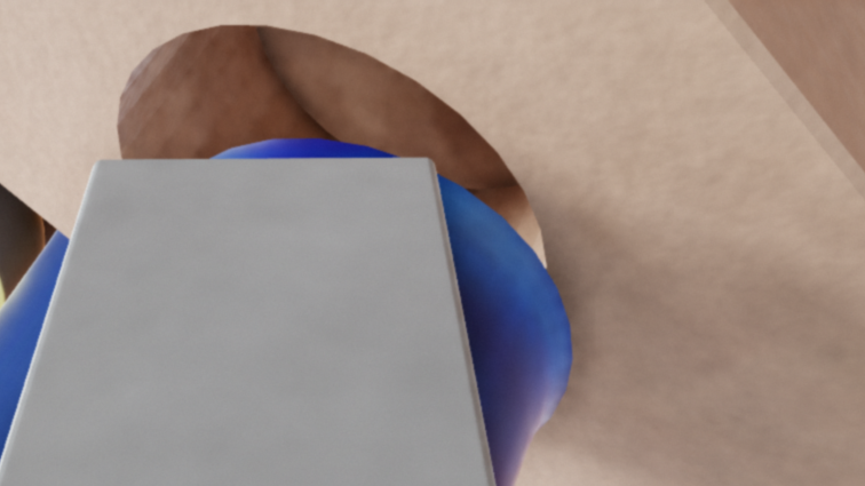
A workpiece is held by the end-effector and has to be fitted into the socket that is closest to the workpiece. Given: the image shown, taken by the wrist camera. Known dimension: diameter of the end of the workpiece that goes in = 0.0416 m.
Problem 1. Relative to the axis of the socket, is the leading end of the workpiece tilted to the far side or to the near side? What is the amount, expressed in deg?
far side, 11°
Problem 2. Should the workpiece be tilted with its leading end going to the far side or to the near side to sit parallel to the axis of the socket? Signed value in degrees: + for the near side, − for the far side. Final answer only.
11
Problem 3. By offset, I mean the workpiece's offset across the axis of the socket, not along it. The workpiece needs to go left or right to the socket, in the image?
Left
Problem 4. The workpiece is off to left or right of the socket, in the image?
Right
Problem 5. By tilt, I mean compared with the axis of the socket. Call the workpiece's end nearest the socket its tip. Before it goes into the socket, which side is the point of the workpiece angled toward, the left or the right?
It's angled toward the left.
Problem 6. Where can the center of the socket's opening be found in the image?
(319, 222)
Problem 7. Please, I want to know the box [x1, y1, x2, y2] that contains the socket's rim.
[119, 25, 546, 366]
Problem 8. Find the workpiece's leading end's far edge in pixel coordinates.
(281, 437)
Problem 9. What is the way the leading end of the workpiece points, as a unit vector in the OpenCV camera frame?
[0.32, -0.67, 0.67]
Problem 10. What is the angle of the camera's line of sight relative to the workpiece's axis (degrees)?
48°
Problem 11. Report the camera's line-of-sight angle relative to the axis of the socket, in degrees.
54°
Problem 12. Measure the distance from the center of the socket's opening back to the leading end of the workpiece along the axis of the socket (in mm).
10 mm
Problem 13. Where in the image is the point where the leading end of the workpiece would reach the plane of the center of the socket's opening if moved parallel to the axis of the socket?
(386, 253)
